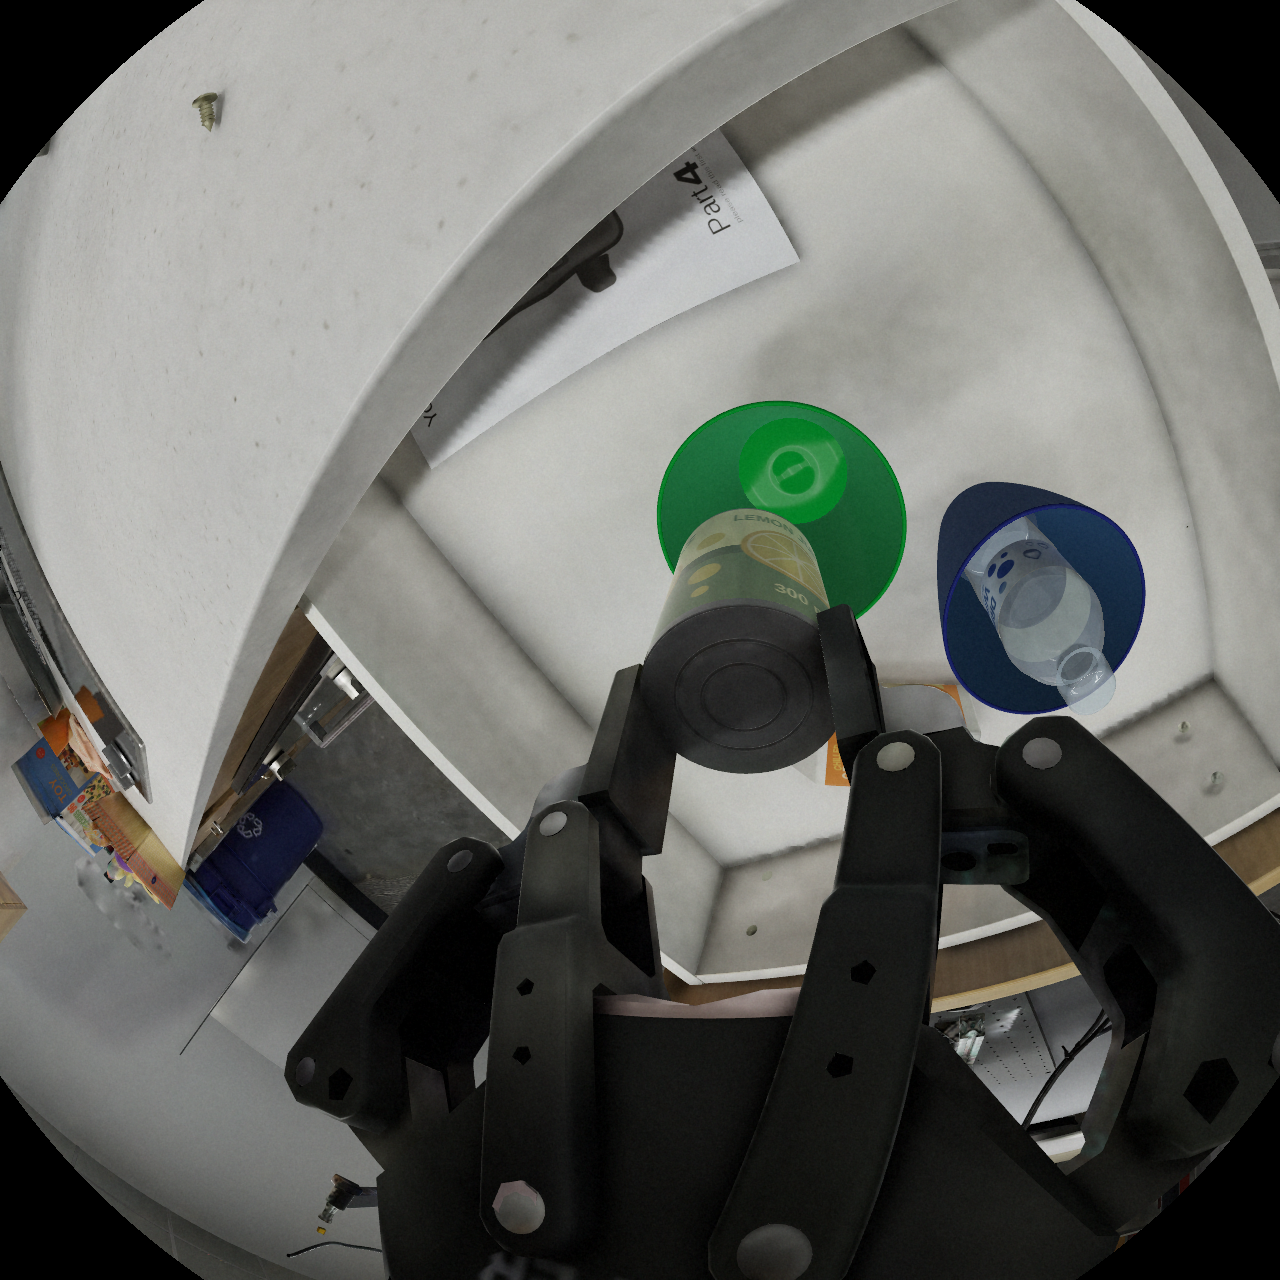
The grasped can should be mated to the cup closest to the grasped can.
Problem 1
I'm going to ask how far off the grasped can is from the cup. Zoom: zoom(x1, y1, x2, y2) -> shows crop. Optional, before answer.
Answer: zoom(490, 290, 950, 750)
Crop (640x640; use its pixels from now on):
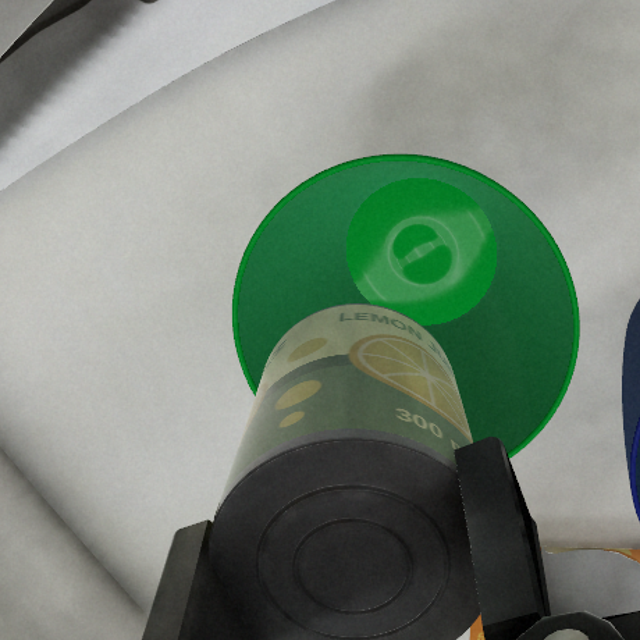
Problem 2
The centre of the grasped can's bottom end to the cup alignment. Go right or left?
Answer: Right
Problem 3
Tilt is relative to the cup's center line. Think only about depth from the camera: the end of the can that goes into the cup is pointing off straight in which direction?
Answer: Away from the camera
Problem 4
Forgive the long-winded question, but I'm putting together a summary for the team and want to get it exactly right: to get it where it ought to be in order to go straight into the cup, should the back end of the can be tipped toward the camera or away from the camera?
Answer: Away
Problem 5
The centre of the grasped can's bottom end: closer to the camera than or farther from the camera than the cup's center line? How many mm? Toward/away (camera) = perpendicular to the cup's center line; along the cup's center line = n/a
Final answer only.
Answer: 13.9 mm farther
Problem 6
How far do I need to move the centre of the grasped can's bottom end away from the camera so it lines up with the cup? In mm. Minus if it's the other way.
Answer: -13.9
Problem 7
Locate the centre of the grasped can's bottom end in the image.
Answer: [358, 395]
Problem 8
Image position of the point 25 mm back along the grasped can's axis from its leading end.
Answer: [357, 449]
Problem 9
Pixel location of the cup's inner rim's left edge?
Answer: [239, 288]
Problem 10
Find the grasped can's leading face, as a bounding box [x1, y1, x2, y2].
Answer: [262, 302, 454, 478]
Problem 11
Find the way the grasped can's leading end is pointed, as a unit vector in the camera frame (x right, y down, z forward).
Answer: [0.19, -0.52, 0.84]
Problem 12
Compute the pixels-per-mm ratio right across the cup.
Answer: 4.6
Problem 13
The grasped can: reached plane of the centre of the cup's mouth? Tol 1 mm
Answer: No
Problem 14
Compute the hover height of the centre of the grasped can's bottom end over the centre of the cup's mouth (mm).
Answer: 7.5
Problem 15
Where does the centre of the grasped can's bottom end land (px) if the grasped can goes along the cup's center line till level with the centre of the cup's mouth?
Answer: [362, 382]
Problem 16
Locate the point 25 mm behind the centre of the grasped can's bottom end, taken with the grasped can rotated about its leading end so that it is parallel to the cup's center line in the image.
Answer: [340, 448]
